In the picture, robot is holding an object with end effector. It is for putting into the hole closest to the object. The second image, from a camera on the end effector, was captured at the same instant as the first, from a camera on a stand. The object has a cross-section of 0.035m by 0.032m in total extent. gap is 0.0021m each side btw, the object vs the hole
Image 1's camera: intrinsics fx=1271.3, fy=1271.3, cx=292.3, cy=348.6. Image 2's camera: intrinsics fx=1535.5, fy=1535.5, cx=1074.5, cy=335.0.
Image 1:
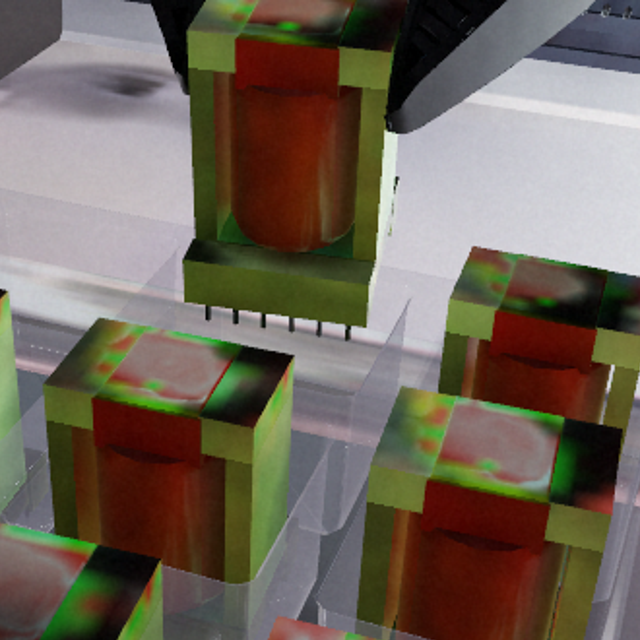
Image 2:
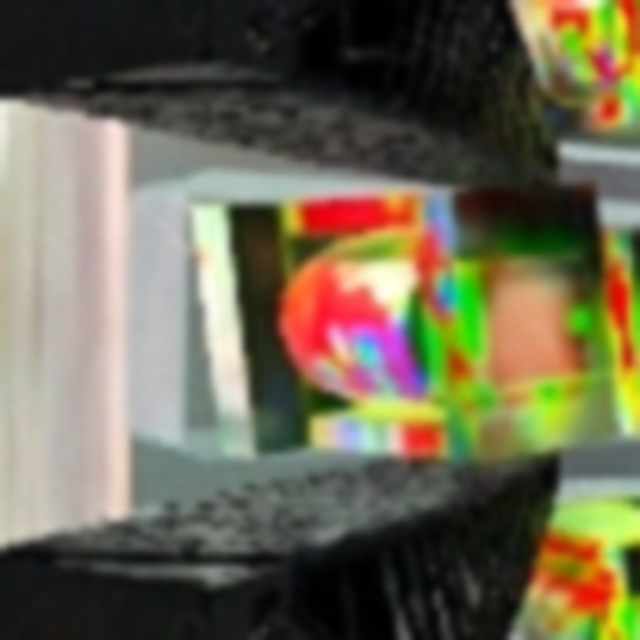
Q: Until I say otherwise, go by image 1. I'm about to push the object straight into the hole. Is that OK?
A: No. Tilt the object's tail end 6° away from the viewer, pivoting on its leading end. Roll it 8° clockwise, as seen from its tail end. Shift the object 2.0 mm to the left and 4.1 mm toward the viewer. Then push it straight in.

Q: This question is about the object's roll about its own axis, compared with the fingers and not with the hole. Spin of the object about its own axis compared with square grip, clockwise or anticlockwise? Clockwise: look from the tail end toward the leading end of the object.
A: anticlockwise
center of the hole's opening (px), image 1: (282, 317)
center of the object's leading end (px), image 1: (295, 280)
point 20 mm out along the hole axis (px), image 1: (286, 219)
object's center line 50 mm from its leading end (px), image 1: (300, 26)
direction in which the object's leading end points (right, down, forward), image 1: [-0.02, 0.78, 0.63]
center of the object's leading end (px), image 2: (321, 315)
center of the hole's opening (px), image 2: (338, 318)
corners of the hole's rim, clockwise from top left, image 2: (187, 167), (477, 190), (470, 451), (181, 465)
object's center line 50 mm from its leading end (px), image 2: (530, 318)
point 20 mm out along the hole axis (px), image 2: (397, 322)
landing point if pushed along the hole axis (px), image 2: (306, 314)
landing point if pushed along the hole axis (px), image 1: (293, 306)

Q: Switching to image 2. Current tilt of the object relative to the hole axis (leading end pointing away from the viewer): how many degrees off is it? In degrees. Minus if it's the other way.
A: -6
